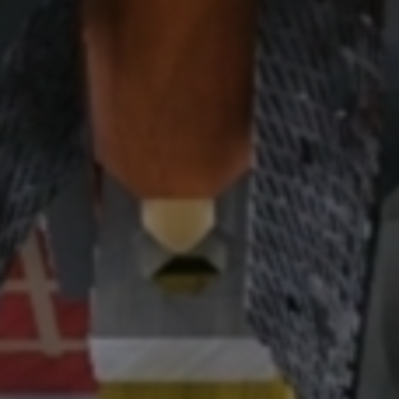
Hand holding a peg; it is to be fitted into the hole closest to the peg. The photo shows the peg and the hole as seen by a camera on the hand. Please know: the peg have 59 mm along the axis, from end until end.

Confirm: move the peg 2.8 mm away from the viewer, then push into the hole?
No. Tilt the peg's rear end 3° to the left and 3° away from the viewer, pivoting on its lower end. Then make that move, and push it straight in.
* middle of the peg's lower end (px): (179, 236)
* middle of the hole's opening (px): (182, 253)
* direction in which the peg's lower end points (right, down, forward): [0.01, 0.68, 0.73]
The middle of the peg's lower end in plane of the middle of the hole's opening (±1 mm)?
no
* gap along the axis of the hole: 6.8 mm
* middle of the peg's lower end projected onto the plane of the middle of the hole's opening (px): (184, 279)
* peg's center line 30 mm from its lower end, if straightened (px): (150, 9)
